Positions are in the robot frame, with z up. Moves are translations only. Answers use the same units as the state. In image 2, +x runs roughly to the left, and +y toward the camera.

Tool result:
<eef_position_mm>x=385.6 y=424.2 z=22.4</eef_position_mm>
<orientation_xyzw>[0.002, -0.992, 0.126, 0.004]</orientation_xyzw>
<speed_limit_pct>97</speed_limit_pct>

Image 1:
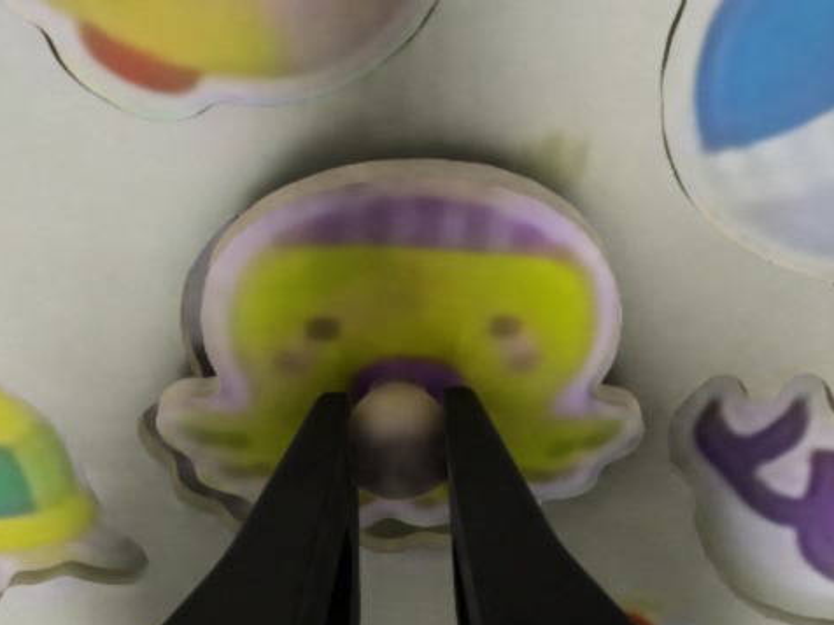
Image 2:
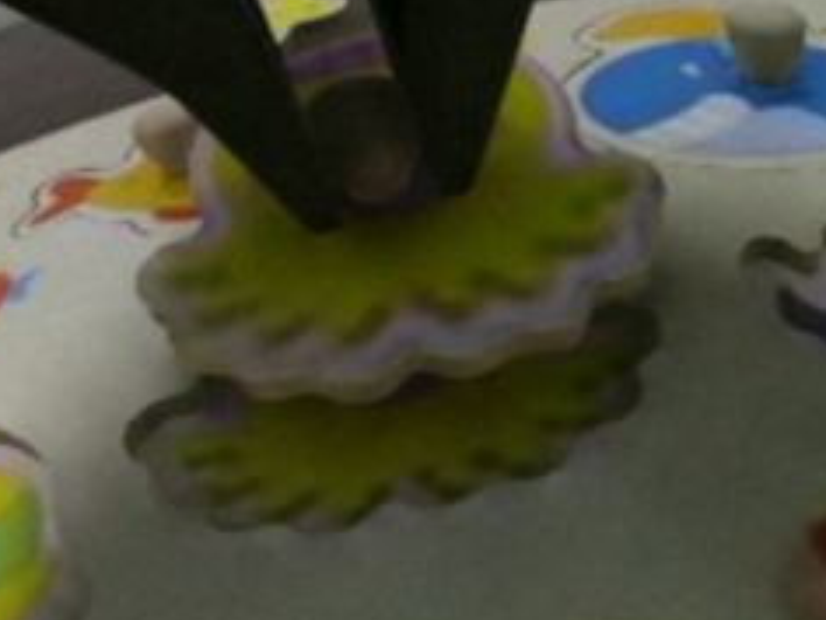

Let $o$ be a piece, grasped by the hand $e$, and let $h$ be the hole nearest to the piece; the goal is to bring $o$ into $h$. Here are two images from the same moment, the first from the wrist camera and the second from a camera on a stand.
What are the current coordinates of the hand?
x=385.6 y=424.2 z=22.4
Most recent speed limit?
97%
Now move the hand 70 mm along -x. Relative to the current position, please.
x=-70.0 y=0.0 z=0.0
